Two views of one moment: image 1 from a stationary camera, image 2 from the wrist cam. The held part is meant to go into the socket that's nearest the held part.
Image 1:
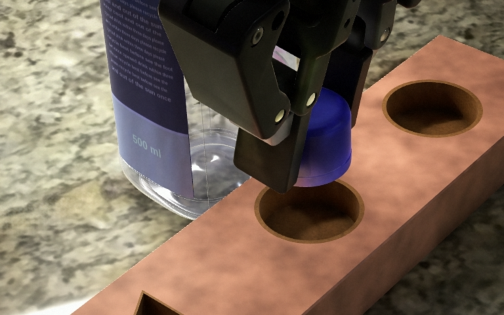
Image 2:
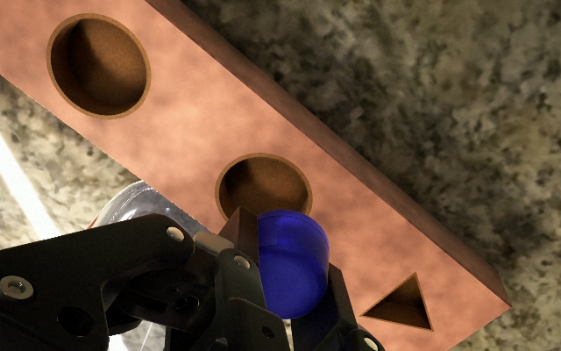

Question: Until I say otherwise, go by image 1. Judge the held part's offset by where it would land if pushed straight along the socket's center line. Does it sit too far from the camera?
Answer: No.

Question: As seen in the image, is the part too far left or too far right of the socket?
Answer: Too far left

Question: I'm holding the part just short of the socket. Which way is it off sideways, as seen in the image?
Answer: Left.
